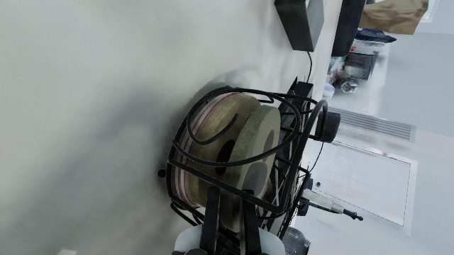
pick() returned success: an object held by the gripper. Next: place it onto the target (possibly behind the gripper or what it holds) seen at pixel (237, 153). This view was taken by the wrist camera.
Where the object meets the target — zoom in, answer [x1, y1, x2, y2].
[90, 5, 340, 255]
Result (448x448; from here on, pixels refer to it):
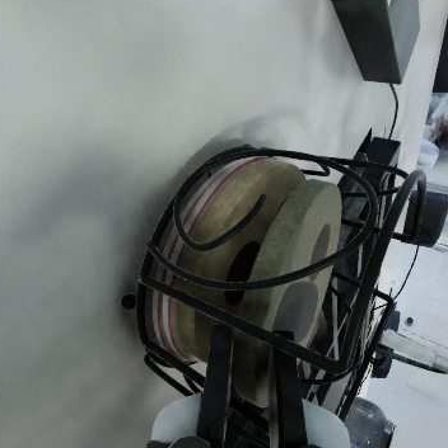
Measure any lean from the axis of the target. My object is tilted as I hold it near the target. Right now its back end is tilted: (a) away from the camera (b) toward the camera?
a
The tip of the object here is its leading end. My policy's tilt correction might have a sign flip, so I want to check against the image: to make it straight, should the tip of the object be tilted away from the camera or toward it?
The tip should be tilted away from the camera.
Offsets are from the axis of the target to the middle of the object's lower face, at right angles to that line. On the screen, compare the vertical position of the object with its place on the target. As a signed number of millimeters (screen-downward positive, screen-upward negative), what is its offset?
+4.2 mm
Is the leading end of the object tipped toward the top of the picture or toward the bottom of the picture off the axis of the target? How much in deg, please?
down, 4°
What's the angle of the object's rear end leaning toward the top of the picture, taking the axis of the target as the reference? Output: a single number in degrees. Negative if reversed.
4
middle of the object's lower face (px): (287, 286)
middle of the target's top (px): (264, 266)
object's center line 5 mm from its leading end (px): (297, 289)
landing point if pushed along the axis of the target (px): (261, 274)
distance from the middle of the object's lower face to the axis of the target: 4.2 mm
